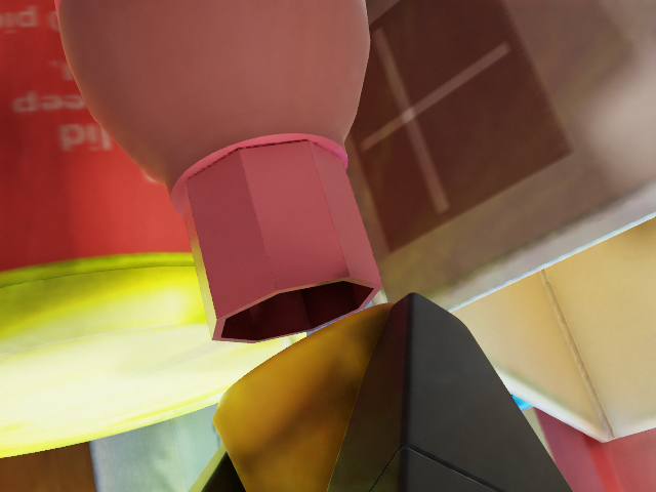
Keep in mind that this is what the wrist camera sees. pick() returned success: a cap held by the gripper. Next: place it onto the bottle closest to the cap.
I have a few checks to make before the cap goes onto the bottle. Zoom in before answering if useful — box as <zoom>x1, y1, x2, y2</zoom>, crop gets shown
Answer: <zoom>200, 102, 590, 492</zoom>
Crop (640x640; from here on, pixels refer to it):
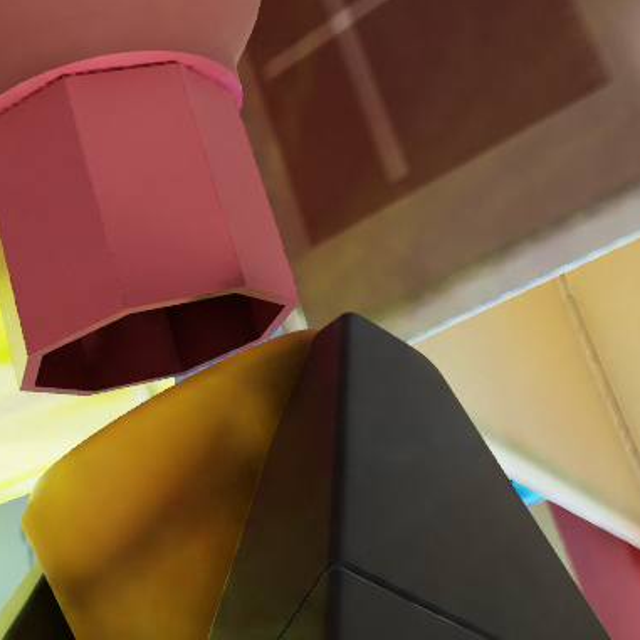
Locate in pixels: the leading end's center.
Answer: (181, 413)
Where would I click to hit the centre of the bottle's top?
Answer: (159, 346)
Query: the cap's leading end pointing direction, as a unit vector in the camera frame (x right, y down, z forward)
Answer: [-0.48, -0.83, 0.28]
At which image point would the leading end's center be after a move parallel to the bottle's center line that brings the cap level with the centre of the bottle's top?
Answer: (159, 335)
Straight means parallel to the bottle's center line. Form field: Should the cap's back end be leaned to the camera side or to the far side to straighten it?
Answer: The back end should be leaned 3° to the camera side.
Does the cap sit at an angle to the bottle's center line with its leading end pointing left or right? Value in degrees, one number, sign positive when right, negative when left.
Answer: -13
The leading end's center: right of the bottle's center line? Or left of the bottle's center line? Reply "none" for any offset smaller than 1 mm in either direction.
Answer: none
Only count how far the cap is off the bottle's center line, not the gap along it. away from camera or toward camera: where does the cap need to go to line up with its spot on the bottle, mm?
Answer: away from camera, 3.6 mm
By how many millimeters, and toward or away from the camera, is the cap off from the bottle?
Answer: 3.6 mm toward the camera.
